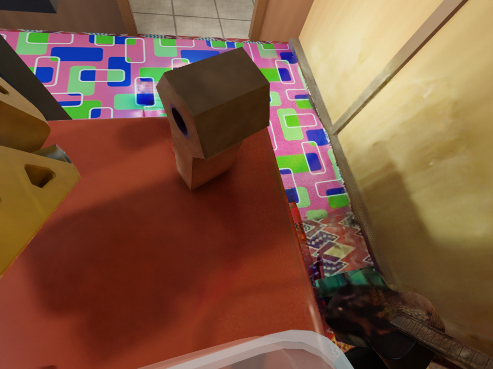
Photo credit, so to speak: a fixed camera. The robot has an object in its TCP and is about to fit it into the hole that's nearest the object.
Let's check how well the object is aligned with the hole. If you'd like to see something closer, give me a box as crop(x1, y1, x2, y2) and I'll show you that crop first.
crop(30, 0, 240, 210)
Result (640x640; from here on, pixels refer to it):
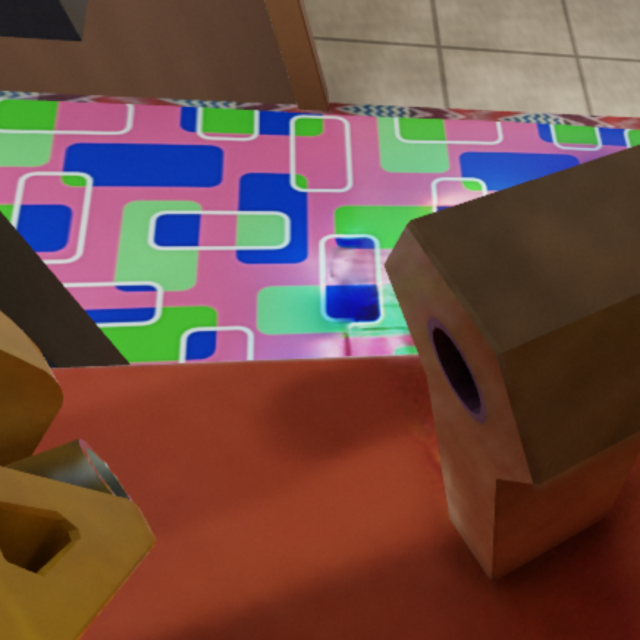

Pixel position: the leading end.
(110, 479)

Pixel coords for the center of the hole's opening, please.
(456, 372)

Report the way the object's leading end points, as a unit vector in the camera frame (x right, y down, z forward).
[0.77, -0.49, 0.40]

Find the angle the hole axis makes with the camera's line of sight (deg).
76

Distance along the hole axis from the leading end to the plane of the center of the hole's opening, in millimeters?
33.0 mm

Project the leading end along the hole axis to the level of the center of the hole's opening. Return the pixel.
(441, 342)
